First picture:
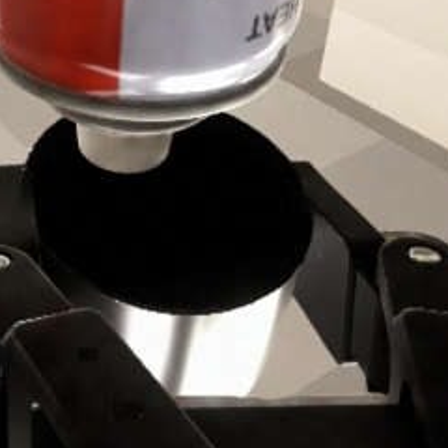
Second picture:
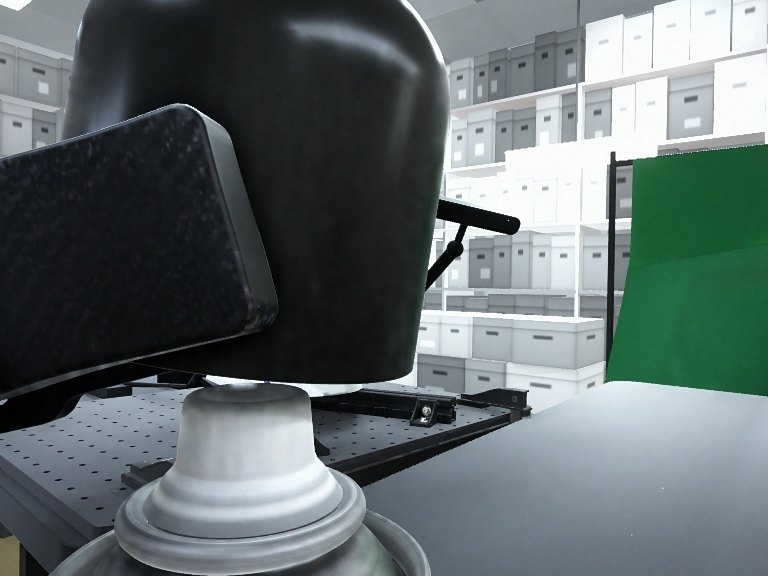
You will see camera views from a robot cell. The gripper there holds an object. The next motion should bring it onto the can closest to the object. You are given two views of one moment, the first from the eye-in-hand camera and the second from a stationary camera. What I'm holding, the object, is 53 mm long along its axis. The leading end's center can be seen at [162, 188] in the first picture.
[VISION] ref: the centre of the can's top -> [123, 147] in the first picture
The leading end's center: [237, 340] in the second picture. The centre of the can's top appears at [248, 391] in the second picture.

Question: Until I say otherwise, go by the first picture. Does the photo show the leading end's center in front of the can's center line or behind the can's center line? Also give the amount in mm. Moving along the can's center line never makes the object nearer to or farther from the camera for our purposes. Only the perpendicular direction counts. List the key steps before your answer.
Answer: The first picture: leading end at [162, 188], can at [123, 147]
The second picture: leading end at [237, 340], can at [248, 391]
Let g be the gap along the axis, d the offset away from the first picture's camera, and s the offset to the right in the first picture
s ≈ 7.8 mm
In the first picture it looks 6.9 mm out along the axis: 0.8 g - 0.59 d + 0.02 s = 6.9
In the second picture it looks -1.7 mm across the axis (right is positive): 0.99 d + 0.15 s = -1.7
Solving: g = 6.3 mm, d = -2.9 mm
=> 2.9 mm in front
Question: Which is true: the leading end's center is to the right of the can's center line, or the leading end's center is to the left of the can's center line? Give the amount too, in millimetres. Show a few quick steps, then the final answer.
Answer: Leading end at [162, 188], can at [123, 147]
Gap along the axis ≈ 6.2 mm
Pushed straight on, it lands at [165, 161]
Its miss has a component of 43.1 px to the right
Scale that way ≈ 5.55 px/mm
Offset = 43.1 / 5.55 = 7.8 mm
=> 7.8 mm right
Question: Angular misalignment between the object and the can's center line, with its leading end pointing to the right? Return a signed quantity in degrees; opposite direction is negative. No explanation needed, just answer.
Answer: 2
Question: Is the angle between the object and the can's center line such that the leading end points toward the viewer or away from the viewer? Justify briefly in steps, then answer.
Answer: Leading end at [162, 188]
50 mm back along its center line: [139, 340]
If it were straight, that would be at [144, 369]
The difference has a component of 26.6 px away from the viewer
At about 3.71 px/mm, that's 26.6 / 3.71 = 7.2 mm
Its back end leans asin(7.2 / 50) = 8° that way, so its leading end points toward the viewer
=> toward
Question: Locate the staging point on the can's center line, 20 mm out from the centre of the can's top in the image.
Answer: [117, 228]
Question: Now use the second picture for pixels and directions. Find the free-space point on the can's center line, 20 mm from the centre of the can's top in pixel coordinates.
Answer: [251, 244]
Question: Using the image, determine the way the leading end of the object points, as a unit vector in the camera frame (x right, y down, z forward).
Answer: [-0.16, 0.99, 0.02]
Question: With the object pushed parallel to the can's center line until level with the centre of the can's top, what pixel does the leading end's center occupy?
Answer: [237, 381]
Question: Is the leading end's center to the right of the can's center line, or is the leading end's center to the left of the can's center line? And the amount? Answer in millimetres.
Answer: 1.6 mm left
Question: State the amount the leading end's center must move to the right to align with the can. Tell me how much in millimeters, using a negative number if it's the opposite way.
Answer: 1.6
